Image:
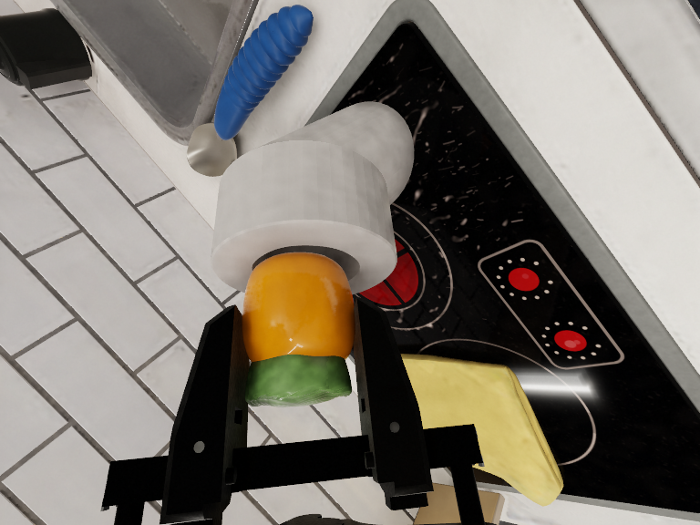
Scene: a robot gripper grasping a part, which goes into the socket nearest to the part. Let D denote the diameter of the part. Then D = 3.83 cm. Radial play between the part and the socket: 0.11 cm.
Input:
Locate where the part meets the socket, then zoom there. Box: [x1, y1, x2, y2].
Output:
[140, 210, 420, 490]
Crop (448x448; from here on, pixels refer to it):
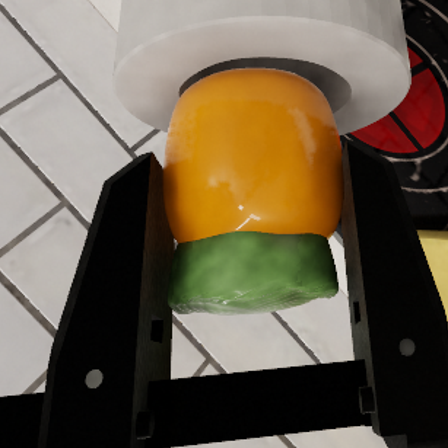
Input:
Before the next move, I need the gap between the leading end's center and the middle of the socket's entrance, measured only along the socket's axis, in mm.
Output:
0
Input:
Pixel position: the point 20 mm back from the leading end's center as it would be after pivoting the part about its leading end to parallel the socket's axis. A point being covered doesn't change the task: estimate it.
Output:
x=255, y=174
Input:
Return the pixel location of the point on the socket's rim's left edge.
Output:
x=179, y=99
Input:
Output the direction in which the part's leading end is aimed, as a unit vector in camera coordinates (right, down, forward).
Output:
[-0.06, -0.91, 0.41]
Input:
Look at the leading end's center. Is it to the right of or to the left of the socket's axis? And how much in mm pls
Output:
3 mm left
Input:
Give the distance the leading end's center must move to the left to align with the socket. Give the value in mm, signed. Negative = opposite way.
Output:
-3
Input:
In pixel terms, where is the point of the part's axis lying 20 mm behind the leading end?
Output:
x=255, y=175
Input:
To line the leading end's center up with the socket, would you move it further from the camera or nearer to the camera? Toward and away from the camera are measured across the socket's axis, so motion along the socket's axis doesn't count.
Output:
further
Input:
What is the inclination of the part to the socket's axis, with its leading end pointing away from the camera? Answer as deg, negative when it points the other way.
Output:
-2
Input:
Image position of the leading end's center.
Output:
x=254, y=91
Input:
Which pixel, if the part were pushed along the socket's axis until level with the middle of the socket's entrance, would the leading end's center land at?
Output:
x=254, y=90
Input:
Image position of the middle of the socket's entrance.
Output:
x=266, y=97
